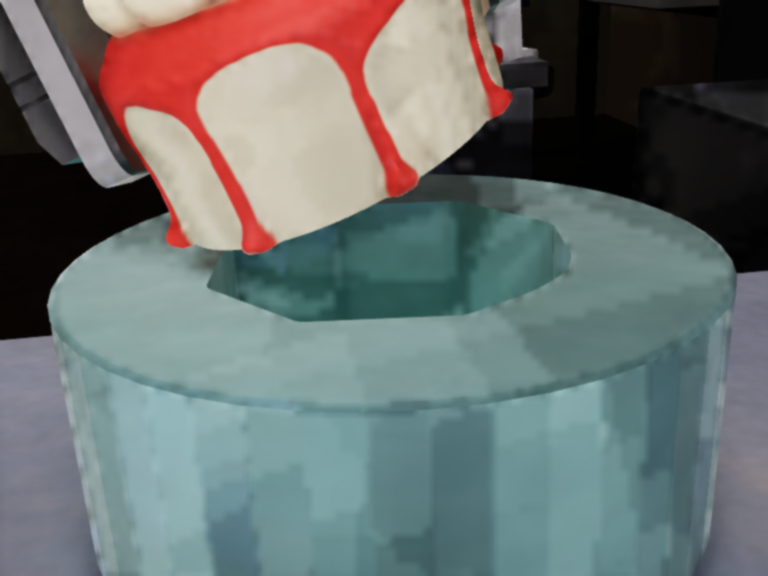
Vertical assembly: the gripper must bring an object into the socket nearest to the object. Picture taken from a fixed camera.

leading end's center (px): [342, 149]
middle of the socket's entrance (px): [389, 250]
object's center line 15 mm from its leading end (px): [306, 74]
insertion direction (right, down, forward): [0.04, 0.93, 0.36]
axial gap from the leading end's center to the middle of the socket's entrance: 20.5 mm
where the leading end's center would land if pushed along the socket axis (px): [348, 254]
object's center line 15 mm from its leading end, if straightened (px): [337, 65]
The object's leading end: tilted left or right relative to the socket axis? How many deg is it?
21 deg right
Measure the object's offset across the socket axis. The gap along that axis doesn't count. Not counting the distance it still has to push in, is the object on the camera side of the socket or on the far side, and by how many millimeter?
On the camera side, 1.6 mm.
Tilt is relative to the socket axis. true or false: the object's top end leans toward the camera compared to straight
true
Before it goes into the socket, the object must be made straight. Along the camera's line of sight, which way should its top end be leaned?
Away from the camera
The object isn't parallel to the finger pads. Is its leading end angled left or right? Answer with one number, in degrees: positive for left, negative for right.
+1
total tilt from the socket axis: 22 deg
